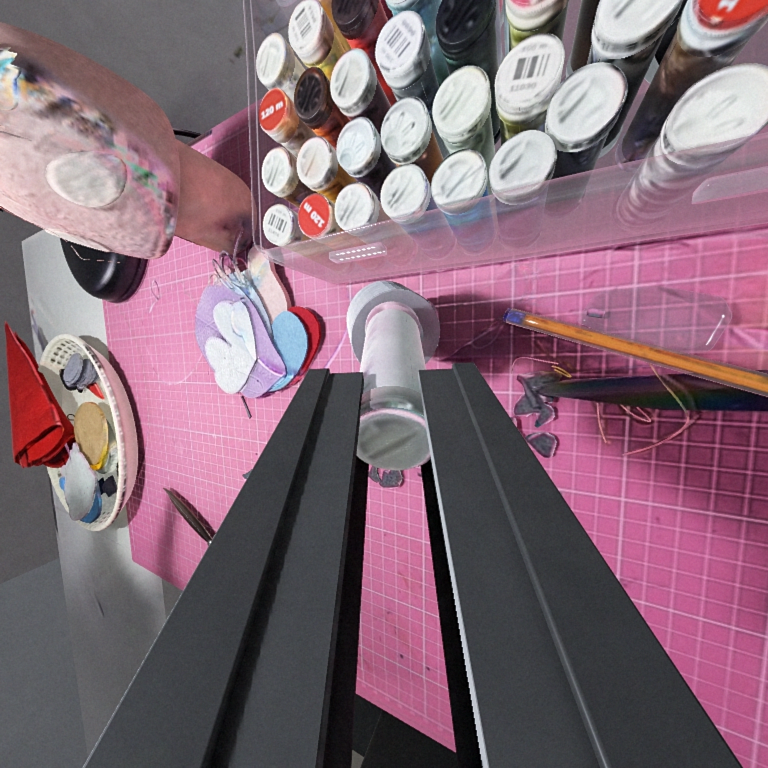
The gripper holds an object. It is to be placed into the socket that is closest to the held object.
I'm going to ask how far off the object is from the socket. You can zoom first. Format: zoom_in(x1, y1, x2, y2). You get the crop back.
zoom_in(290, 250, 520, 480)
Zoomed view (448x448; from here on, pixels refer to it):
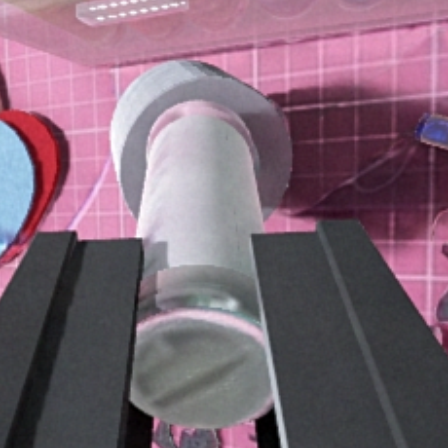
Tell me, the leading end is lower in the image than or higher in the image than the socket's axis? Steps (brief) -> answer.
Leading end at (200, 149), socket at (207, 170)
Gap along the axis ≈ 4.5 mm
Pushed straight in, it lands at (195, 143)
Its miss has a component of 27.2 px toward the top of the picture
Scale that way ≈ 4.93 px/mm
Offset = 27.2 / 4.93 = 5.5 mm
Answer: higher
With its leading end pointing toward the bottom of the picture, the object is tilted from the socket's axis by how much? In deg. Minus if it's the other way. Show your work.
Leading end at (200, 149)
50 mm back along its center line: (196, 329)
If it were straight, that would be at (293, 274)
The difference has a component of 54.5 px toward the bottom of the picture
At about 7.83 px/mm, that's 54.5 / 7.83 = 7.0 mm
Its tail end leans asin(7.0 / 50) = 8° that way, so its leading end points toward the top of the picture
Answer: -8
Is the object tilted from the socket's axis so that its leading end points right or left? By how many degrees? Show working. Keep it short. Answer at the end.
Leading end at (200, 149)
50 mm back along its center line: (196, 329)
If it were straight, that would be at (293, 274)
The difference has a component of 90.2 px left
At about 8.88 px/mm, that's 90.2 / 8.88 = 10.2 mm
Its tail end leans asin(10.2 / 50) = 12° that way, so its leading end points right
Answer: 12° right
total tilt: 14°
